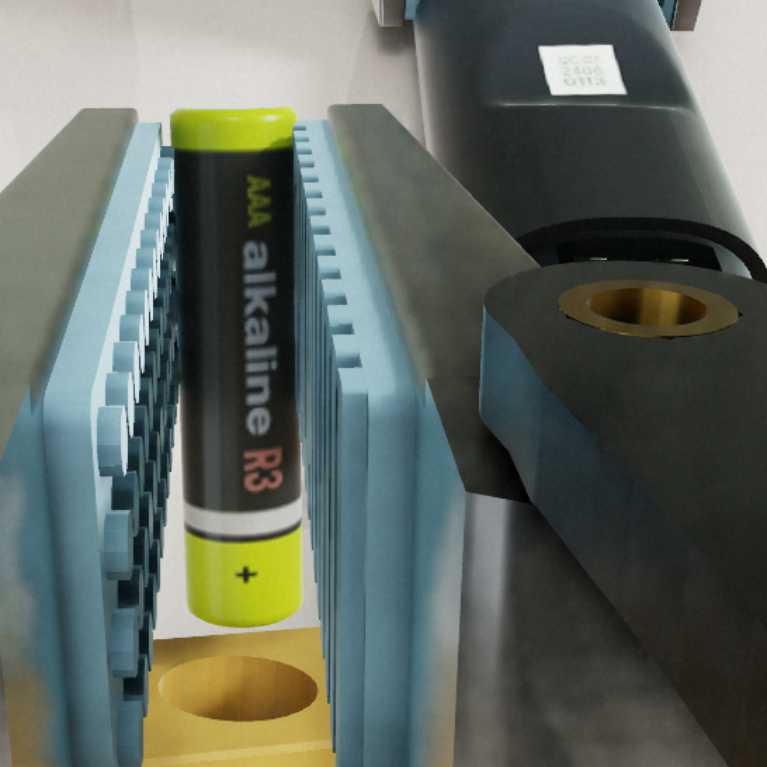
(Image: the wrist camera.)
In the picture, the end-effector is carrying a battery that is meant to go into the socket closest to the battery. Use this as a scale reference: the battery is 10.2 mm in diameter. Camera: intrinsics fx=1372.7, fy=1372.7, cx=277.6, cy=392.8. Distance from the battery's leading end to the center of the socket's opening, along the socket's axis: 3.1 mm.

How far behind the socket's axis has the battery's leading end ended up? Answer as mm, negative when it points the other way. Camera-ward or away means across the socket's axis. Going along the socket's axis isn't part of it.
7.6
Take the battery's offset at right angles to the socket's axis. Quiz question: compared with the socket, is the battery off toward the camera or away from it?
Away from it
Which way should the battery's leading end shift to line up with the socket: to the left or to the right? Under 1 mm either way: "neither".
neither
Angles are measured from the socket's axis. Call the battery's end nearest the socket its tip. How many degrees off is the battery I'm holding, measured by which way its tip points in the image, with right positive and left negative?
3°
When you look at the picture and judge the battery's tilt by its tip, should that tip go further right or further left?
The tip should go further left.
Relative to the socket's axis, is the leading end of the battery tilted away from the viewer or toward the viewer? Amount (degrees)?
Away, 2°
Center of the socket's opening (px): [238, 686]
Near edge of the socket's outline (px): [236, 721]
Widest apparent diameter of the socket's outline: 159 px
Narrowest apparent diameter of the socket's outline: 65 px
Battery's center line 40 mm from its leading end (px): [234, 160]
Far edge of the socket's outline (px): [239, 655]
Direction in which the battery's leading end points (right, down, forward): [0.01, 0.97, 0.24]
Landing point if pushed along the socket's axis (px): [243, 651]
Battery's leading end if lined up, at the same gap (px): [239, 651]
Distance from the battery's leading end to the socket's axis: 7.7 mm
